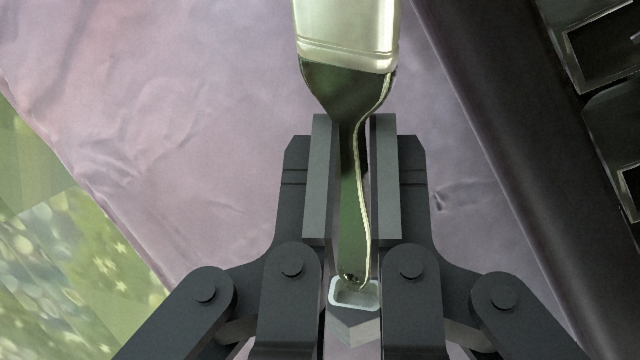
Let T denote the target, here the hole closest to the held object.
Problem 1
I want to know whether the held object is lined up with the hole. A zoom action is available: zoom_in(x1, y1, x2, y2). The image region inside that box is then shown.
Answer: zoom_in(280, 210, 420, 350)
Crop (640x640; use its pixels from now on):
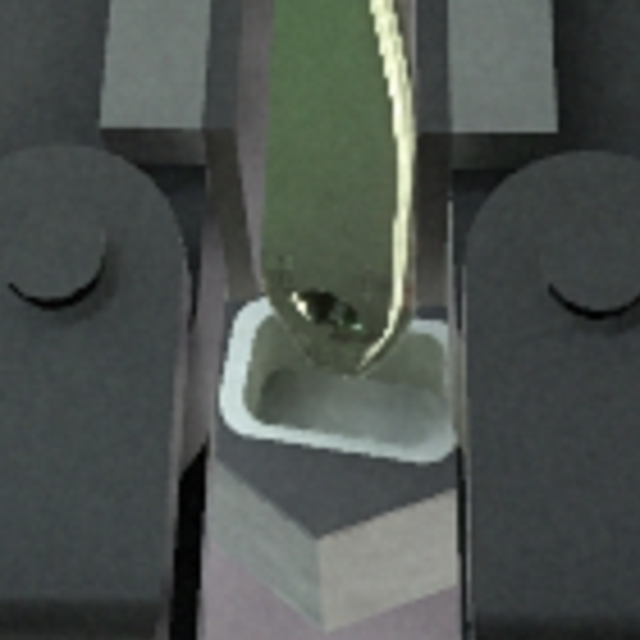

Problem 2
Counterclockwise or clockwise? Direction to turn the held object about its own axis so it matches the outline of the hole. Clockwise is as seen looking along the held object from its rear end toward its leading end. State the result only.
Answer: counterclockwise

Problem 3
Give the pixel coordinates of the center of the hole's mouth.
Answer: (344, 377)

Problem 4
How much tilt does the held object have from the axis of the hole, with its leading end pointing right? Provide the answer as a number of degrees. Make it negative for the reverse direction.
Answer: 0.1

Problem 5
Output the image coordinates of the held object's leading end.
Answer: (346, 343)

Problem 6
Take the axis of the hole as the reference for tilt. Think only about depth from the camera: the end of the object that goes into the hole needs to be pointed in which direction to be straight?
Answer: Away from the camera

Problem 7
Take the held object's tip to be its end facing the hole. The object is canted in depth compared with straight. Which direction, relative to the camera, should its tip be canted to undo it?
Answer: Away from the camera

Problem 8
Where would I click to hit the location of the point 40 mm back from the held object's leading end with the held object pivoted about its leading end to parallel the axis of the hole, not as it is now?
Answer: (337, 102)

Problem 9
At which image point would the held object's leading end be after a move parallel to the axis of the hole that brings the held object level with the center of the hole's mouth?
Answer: (346, 355)

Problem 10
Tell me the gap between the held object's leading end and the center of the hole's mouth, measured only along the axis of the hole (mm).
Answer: 2.5 mm

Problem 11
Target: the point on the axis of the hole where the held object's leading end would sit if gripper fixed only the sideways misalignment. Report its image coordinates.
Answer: (344, 365)
